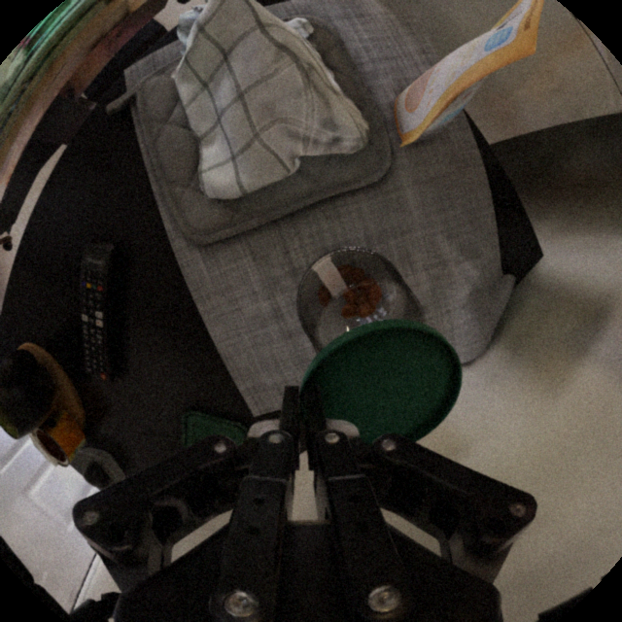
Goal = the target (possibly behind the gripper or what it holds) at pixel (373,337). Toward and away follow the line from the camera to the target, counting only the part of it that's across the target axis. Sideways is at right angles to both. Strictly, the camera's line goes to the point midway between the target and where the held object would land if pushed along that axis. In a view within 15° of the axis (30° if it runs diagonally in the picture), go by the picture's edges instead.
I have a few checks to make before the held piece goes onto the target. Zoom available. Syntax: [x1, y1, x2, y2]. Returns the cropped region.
[220, 220, 540, 540]
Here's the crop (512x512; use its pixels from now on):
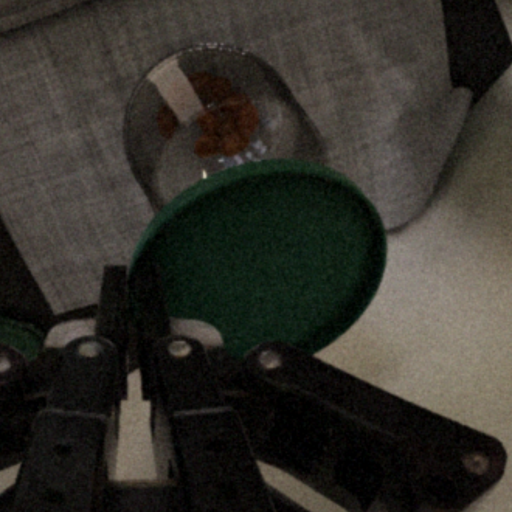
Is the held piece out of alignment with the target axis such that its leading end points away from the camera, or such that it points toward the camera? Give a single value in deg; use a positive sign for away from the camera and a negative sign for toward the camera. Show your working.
Leading end at (260, 276)
10 mm back along its center line: (268, 296)
If it were straight, that would be at (268, 294)
The difference has a component of 1.7 px away from the camera
At about 2.31 px/mm, that's 1.7 / 2.31 = 0.7 mm
Its back end leans asin(0.7 / 10) = 4° that way, so its leading end points toward the camera
Answer: -4
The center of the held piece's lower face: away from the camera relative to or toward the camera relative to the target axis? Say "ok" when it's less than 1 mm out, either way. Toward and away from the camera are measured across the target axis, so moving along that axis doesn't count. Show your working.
Leading end at (260, 276), target at (246, 188)
Gap along the axis ≈ 28.8 mm
Pushed straight on, it lands at (241, 234)
Its miss has a component of 38.1 px away from the camera
Scale that way ≈ 2.25 px/mm
Offset = 38.1 / 2.25 = 16.9 mm
Answer: away
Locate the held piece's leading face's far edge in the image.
(297, 345)
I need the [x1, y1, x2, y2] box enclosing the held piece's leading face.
[128, 157, 378, 359]
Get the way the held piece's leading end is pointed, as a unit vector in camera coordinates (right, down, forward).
[-0.03, -0.39, 0.92]
